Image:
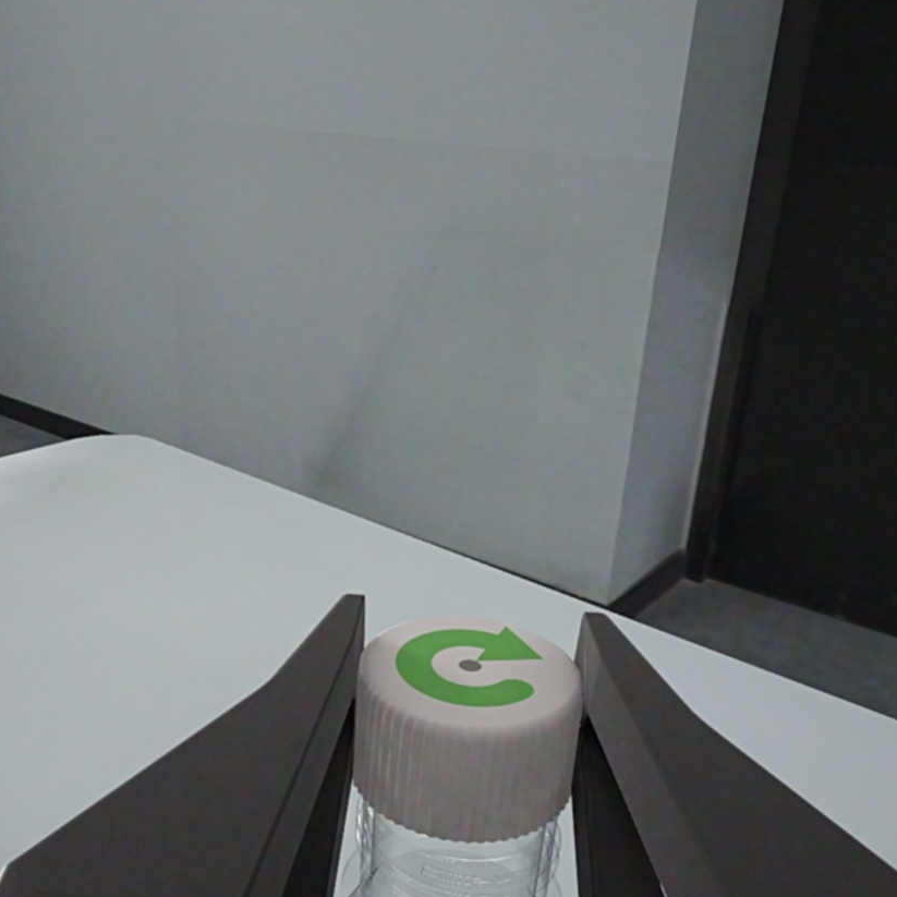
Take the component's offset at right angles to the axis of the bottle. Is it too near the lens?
No

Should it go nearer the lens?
Yes
